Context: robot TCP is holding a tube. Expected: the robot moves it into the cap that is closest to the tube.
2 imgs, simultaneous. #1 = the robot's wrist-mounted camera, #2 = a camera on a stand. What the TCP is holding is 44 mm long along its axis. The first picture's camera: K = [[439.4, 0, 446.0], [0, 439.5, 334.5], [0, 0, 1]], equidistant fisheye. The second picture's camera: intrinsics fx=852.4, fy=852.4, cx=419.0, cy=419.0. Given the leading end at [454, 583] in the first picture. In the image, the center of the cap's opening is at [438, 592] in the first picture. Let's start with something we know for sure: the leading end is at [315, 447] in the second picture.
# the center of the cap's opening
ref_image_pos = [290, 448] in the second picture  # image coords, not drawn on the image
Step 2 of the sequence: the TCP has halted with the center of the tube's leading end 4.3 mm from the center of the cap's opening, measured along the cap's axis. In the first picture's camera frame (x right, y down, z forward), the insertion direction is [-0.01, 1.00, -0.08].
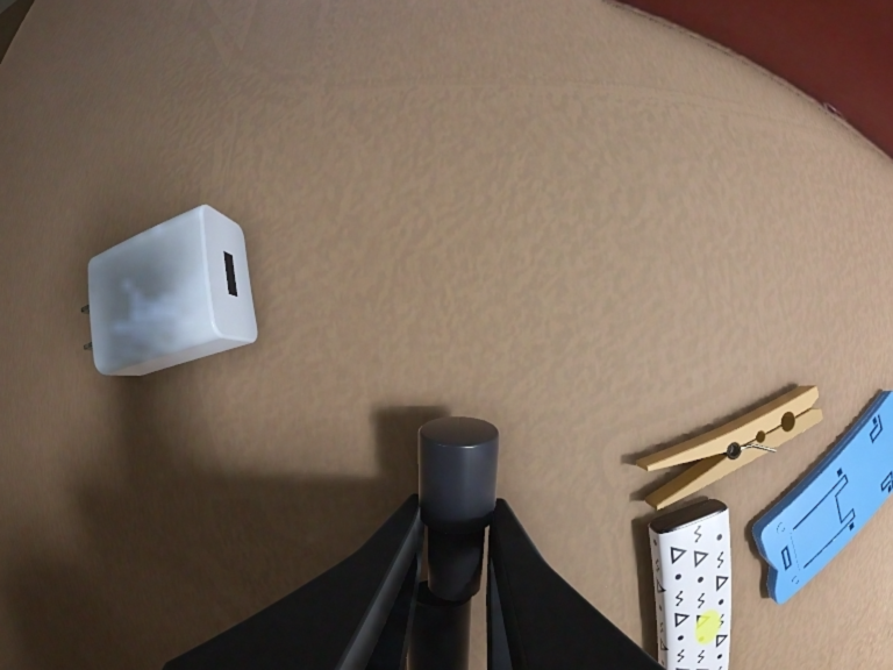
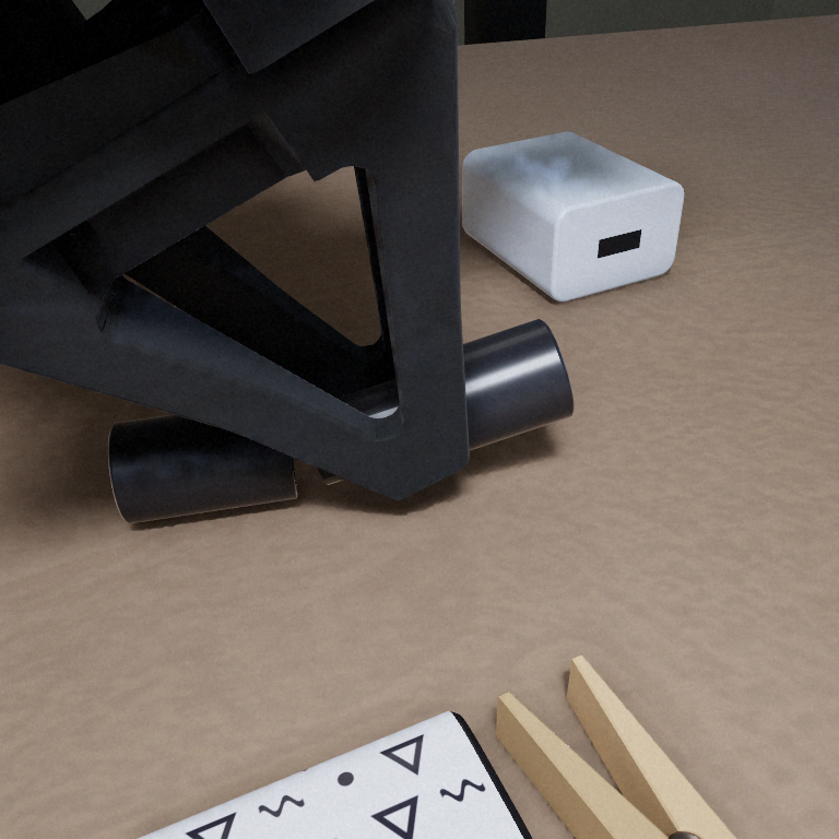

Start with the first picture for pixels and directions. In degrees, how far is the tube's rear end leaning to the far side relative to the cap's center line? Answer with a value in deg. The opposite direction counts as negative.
-13.7

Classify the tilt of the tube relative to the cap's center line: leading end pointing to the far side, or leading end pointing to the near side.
far side

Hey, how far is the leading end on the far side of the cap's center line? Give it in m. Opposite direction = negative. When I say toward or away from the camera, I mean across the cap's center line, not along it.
-0.0029

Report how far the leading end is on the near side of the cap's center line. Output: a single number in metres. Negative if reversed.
0.0029

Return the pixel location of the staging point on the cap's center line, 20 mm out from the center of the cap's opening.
[439, 524]

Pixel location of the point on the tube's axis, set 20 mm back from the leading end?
[456, 521]

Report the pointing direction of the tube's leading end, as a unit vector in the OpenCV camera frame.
[-0.02, 0.99, 0.15]

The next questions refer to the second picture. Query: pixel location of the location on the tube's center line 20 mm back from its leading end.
[426, 410]

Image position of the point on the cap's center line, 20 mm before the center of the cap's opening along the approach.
[402, 433]

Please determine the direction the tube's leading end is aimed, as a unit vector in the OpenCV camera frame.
[-0.95, 0.32, 0.02]

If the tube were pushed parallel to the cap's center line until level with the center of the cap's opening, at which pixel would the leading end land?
[290, 451]

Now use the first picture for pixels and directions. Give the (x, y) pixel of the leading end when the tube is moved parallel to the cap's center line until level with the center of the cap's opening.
[454, 597]
